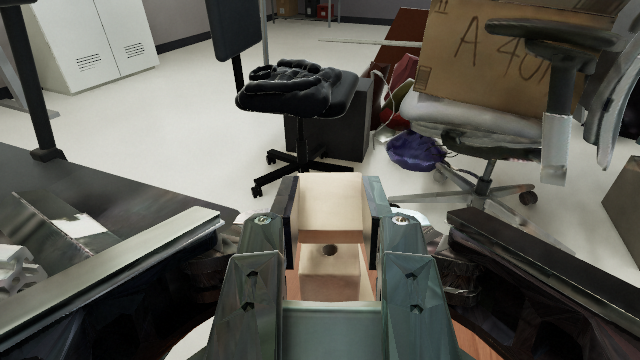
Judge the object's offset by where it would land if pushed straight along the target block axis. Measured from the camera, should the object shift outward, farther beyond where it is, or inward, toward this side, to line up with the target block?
Inward
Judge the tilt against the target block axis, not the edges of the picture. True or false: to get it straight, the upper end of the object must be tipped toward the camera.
False
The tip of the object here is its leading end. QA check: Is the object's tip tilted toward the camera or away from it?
The tip is tilted 21° away from the camera.
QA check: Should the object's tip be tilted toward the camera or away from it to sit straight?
The tip should be tilted 21° toward the camera.
